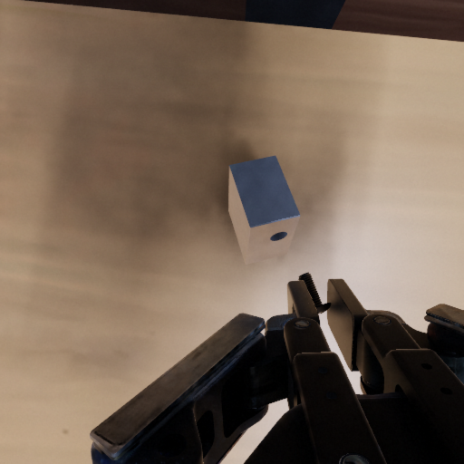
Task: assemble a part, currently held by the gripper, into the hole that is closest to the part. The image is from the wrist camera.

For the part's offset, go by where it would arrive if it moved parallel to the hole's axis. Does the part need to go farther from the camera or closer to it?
Closer to the camera, by 2.1 mm.
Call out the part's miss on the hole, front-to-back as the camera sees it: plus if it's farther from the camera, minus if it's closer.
+2.1 mm
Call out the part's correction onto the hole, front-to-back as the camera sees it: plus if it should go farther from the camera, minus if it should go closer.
-2.1 mm
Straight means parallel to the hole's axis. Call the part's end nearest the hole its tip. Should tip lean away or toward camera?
away
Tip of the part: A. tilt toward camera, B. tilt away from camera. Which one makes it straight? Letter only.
B
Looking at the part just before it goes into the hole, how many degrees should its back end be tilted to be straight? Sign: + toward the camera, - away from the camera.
+9°
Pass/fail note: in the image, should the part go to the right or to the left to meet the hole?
To the left
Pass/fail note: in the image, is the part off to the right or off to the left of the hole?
Off to the right
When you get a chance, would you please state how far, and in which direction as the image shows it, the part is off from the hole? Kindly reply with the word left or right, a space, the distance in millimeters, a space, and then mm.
right 4.5 mm
